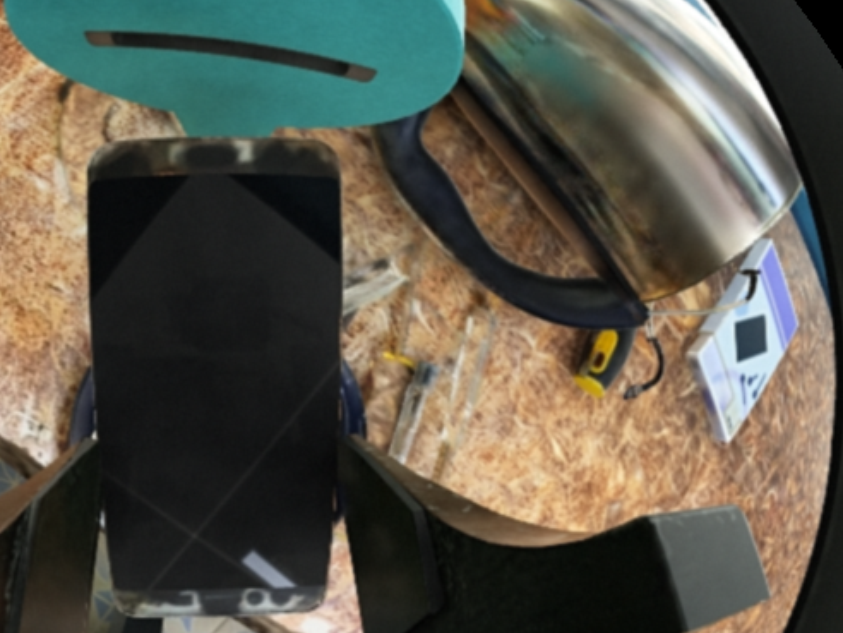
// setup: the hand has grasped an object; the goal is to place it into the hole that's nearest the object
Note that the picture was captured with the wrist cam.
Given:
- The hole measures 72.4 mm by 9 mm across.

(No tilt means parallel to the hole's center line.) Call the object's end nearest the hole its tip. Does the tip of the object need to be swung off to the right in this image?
Yes.
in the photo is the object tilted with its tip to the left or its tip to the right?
left
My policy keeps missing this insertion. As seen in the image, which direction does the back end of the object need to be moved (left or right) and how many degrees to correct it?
Left, 9 degrees
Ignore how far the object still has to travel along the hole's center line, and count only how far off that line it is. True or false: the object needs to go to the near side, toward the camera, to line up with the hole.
False
